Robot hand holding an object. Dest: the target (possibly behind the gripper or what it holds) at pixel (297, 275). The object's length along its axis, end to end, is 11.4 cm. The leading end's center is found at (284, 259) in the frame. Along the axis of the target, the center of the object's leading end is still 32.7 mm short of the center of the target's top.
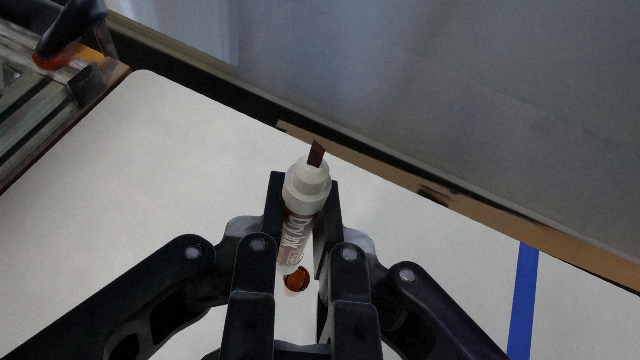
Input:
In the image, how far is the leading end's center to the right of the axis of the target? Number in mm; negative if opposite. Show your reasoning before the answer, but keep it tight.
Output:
Leading end at (284, 259), target at (297, 275)
Gap along the axis ≈ 32.7 mm
Pushed straight on, it lands at (279, 275)
Its miss has a component of 17.4 px left
Scale that way ≈ 1.55 px/mm
Offset = 17.4 / 1.55 = 11.2 mm
Final answer: -11.2

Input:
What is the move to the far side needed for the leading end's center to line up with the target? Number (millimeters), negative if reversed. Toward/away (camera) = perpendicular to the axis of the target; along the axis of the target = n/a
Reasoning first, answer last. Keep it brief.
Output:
Leading end at (284, 259), target at (297, 275)
Gap along the axis ≈ 32.7 mm
Pushed straight on, it lands at (279, 275)
Its miss has a component of 6.7 px to the near side
Scale that way ≈ 1.54 px/mm
Offset = 6.7 / 1.54 = 4.4 mm
Final answer: 4.4

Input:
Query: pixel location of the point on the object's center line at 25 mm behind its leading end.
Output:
(289, 244)

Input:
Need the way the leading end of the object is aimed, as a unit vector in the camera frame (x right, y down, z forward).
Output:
[-0.18, 0.49, 0.86]

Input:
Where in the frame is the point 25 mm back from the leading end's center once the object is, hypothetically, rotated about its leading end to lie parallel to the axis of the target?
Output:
(289, 243)

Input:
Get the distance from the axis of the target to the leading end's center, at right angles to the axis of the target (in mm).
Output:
12.0
